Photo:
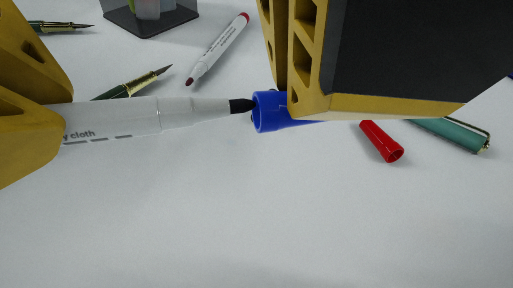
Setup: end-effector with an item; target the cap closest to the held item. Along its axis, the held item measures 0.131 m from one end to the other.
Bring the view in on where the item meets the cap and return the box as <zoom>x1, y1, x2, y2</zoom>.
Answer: <zoom>150, 50, 270, 170</zoom>
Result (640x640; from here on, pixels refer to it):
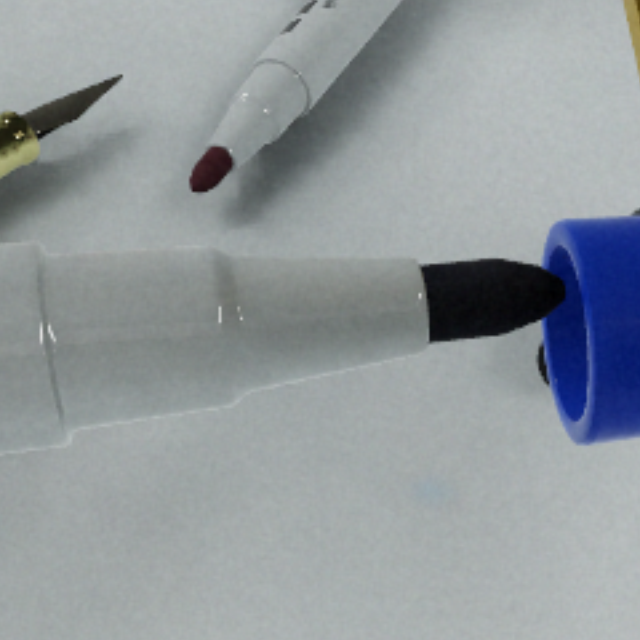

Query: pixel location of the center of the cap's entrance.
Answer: (564, 334)

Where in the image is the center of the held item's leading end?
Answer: (564, 289)

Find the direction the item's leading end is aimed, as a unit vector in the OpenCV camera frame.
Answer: [0.97, -0.13, 0.20]

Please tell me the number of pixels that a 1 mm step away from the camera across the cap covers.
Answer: 3.7

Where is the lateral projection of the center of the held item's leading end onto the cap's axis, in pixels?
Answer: (557, 334)

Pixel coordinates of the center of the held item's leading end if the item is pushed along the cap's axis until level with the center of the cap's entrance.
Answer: (572, 288)

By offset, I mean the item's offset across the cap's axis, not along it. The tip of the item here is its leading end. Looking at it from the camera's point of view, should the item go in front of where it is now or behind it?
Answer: behind

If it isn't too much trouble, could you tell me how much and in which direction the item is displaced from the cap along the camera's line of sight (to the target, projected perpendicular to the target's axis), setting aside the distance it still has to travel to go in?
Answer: 3 mm toward the camera

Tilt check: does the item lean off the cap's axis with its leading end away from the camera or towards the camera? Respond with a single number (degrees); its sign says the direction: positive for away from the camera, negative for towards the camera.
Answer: -1

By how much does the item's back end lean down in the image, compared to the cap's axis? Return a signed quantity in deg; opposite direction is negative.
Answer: 1

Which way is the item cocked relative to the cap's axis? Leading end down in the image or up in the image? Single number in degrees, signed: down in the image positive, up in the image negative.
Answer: -1

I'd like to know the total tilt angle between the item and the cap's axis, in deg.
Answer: 1

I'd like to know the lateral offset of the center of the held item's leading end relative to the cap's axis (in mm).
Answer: 4
